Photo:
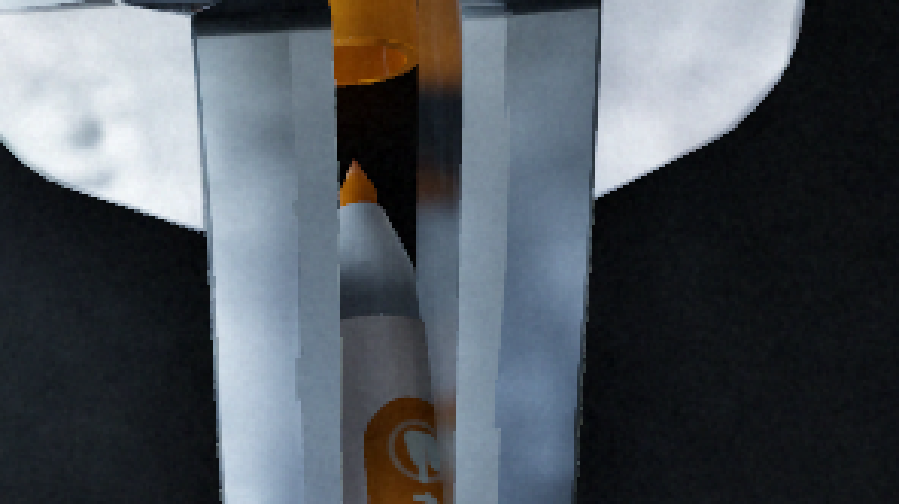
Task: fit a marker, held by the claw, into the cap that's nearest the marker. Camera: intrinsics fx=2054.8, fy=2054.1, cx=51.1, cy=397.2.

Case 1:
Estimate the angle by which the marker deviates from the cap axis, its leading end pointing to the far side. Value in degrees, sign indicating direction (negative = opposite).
18

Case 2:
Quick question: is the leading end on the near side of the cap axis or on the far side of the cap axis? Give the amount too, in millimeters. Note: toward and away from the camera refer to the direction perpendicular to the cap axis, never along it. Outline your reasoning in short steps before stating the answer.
Leading end at (354, 158), cap at (347, 63)
Gap along the axis ≈ 6.9 mm
Pushed straight in, it lands at (350, 65)
Its miss has a component of 2.3 px to the far side
Scale that way ≈ 4.43 px/mm
Offset = 2.3 / 4.43 = 0.5 mm
Final answer: 0.5 mm to the far side
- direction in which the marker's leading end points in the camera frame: [0.00, -0.88, 0.47]
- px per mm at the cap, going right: 14.0
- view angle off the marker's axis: 56°
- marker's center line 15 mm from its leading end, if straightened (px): (364, 362)
